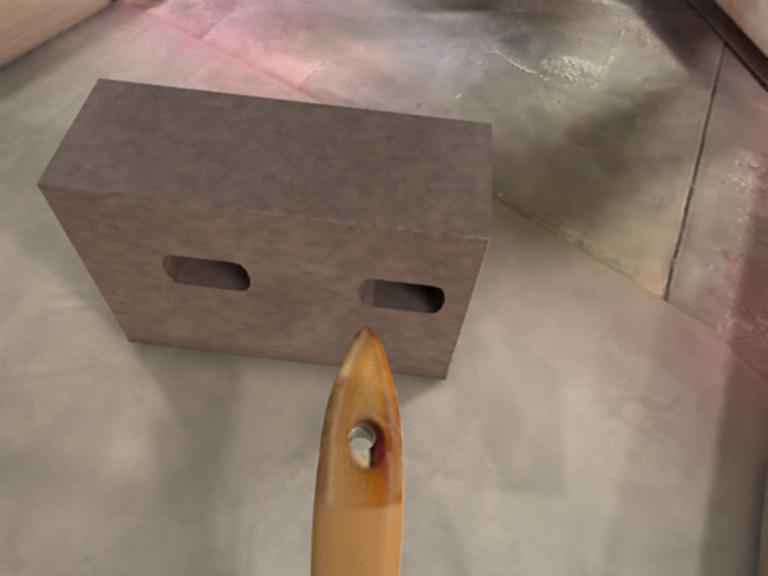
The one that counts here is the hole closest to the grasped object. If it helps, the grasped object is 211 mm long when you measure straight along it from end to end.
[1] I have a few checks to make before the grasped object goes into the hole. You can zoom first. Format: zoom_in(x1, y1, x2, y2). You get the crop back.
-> zoom_in(90, 176, 490, 576)
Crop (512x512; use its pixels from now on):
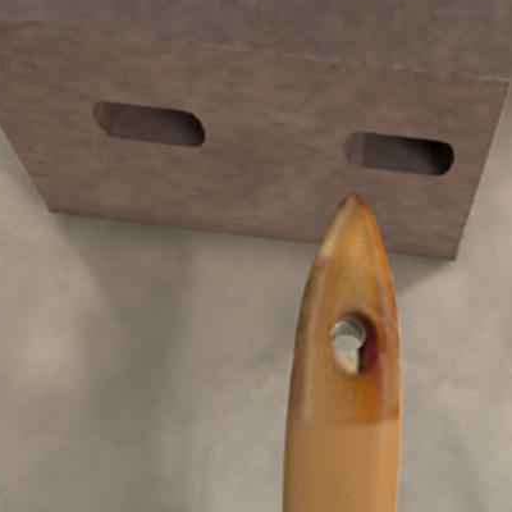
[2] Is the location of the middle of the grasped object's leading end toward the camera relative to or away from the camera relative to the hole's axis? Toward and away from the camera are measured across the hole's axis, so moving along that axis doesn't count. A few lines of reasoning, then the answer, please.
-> Leading end at (354, 195), hole at (398, 154)
Gap along the axis ≈ 14.5 mm
Pushed straight in, it lands at (362, 139)
Its miss has a component of 10.8 px toward the camera
Scale that way ≈ 2.52 px/mm
Offset = 10.8 / 2.52 = 4.3 mm
Final answer: Toward
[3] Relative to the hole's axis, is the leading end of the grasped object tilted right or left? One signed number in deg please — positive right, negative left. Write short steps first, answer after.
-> Leading end at (354, 195)
50 mm back along its center line: (342, 443)
If it were straight, that would be at (320, 440)
The difference has a component of 22.0 px right
At about 5.72 px/mm, that's 22.0 / 5.72 = 3.8 mm
Its tail end leans asin(3.8 / 50) = 4° that way, so its leading end points left
Final answer: -4
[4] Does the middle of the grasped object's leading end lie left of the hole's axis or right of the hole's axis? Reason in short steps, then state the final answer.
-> Leading end at (354, 195), hole at (398, 154)
Gap along the axis ≈ 14.5 mm
Pushed straight in, it lands at (362, 139)
Its miss has a component of 37.8 px left
Scale that way ≈ 4.48 px/mm
Offset = 37.8 / 4.48 = 8.4 mm
Final answer: Left
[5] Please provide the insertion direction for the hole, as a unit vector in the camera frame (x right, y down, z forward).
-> [0.10, -0.82, 0.57]
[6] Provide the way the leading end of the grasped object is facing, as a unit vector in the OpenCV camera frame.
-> [0.03, -0.83, 0.56]
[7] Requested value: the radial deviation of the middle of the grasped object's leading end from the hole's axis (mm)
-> 9.5 mm
